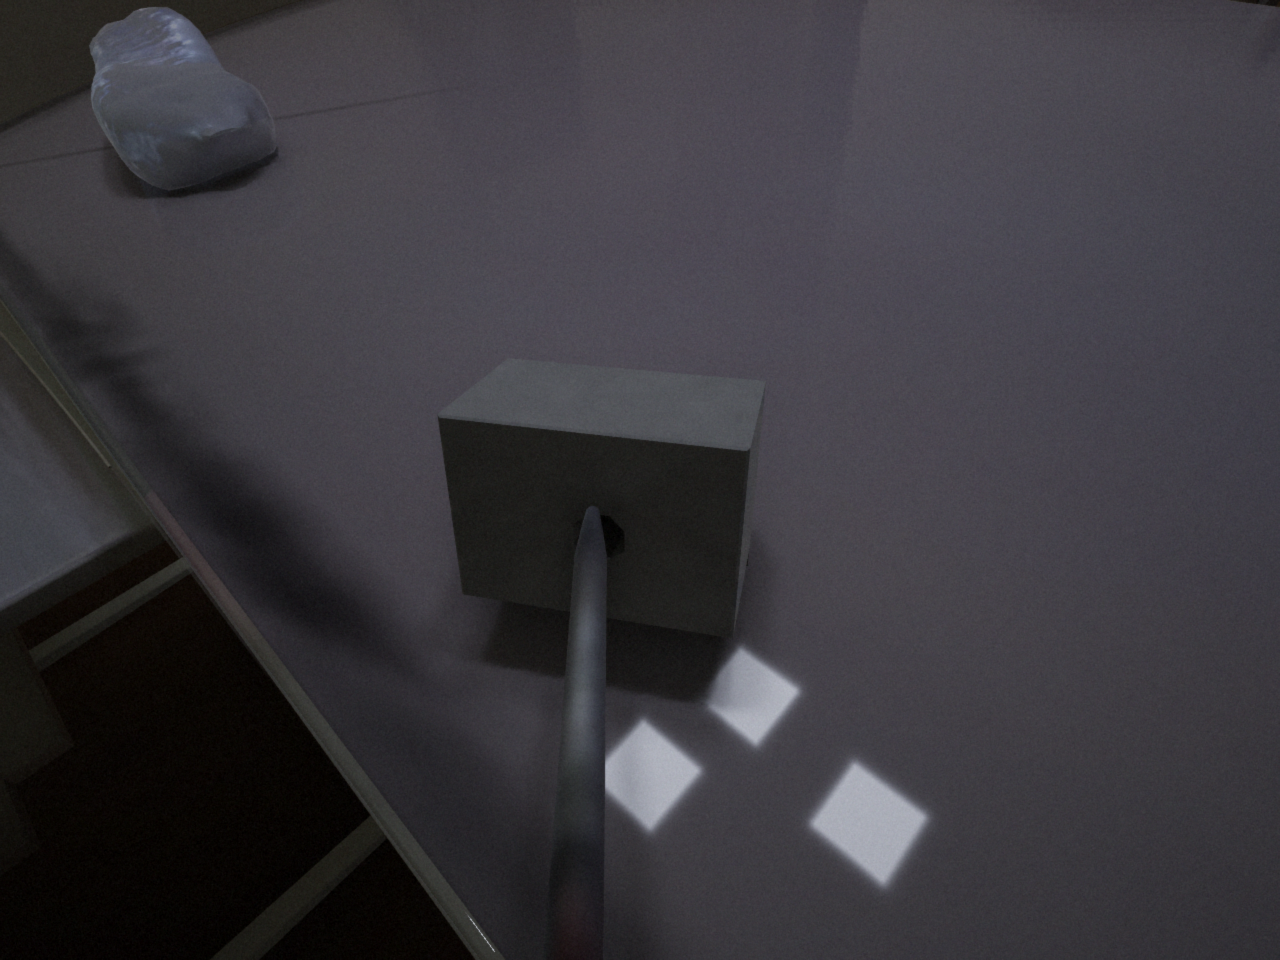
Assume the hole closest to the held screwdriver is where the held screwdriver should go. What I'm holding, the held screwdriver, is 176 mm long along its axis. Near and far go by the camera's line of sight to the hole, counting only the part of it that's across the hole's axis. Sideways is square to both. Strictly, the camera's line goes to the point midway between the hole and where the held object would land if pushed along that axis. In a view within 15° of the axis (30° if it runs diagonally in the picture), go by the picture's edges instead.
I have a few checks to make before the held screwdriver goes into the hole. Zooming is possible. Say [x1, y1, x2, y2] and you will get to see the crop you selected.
[440, 430, 660, 650]
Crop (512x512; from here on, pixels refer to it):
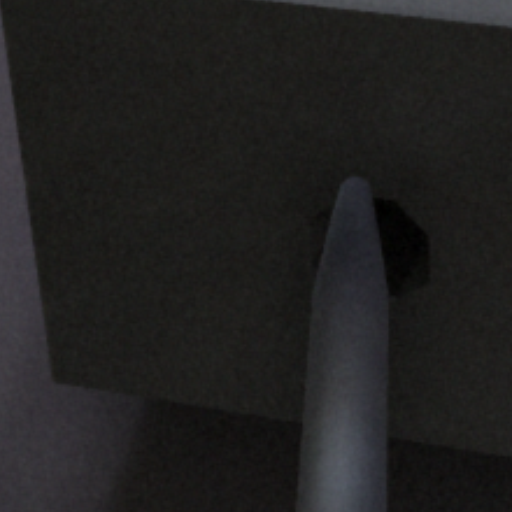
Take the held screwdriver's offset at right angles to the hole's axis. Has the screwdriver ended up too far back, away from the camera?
No
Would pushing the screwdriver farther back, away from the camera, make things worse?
No
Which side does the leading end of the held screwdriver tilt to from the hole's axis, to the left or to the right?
Left
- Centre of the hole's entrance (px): [369, 251]
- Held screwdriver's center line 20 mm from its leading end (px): [350, 320]
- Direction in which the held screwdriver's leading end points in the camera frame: [-0.04, -0.49, 0.87]
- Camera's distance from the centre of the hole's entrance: 15.5 cm
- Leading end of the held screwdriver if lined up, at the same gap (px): [357, 274]
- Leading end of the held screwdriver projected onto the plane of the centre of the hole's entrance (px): [368, 165]
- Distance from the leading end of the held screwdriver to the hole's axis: 9 mm
